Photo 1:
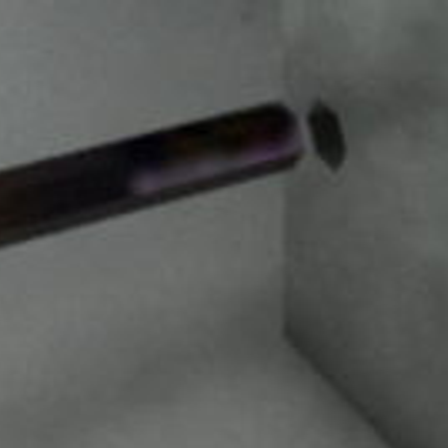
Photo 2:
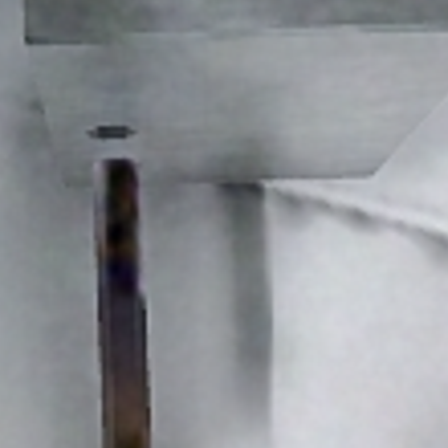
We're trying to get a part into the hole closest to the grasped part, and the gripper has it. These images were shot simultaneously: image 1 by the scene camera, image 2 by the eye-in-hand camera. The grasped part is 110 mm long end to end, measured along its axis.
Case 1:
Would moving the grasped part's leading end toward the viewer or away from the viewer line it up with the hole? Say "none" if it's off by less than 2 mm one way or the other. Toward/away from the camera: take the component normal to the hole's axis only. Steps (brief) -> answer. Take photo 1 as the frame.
Photo 1: leading end at (286, 134), hole at (326, 134)
Photo 2: leading end at (116, 164), hole at (111, 132)
Let g be the gap along the axis, d the offset away from photo 1's camera, and s the offset downward in photo 1
s ≈ -1.0 mm
In photo 1 it looks 3.0 mm out along the axis: 0.89 g + 0.45 d = 3.0
In photo 2 it looks 0.4 mm across the axis (right is positive): -0.79 d + 0.62 s = 0.4
Solving: g = 4.0 mm, d = -1.3 mm
So: none

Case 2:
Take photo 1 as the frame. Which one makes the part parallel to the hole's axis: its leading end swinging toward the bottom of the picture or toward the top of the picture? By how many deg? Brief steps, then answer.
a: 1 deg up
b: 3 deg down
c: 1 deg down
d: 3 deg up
Leading end at (286, 134)
20 mm back along its center line: (65, 192)
If it were straight, that would be at (65, 207)
The difference has a component of 14.9 px toward the top of the picture
At about 13.39 px/mm, that's 14.9 / 13.39 = 1.1 mm
Its rear end leans asin(1.1 / 20) = 3° that way, so its leading end points toward the bottom of the picture
So: d

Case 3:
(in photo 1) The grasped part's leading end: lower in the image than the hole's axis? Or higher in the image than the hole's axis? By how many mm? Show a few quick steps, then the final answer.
Leading end at (286, 134), hole at (326, 134)
Gap along the axis ≈ 4.1 mm
Pushed straight in, it lands at (329, 120)
Its miss has a component of 13.1 px toward the top of the picture
Scale that way ≈ 12.55 px/mm
Offset = 13.1 / 12.55 = 1.0 mm
So: 1.0 mm higher

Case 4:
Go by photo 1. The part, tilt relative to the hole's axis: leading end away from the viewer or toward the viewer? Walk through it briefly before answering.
If it were straight, the part would be seen about 64° from end-on
It's seen about 62° from end-on
Its rear end leans 64 - 62 = 2° toward the viewer, so its leading end points away from the viewer
So: Away
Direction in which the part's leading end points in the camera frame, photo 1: [0.83, -0.34, 0.44]
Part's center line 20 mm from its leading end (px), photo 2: (122, 339)
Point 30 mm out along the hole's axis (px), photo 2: (121, 394)
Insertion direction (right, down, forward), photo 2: [-0.04, -1.00, -0.01]
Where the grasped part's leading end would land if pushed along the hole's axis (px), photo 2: (114, 128)
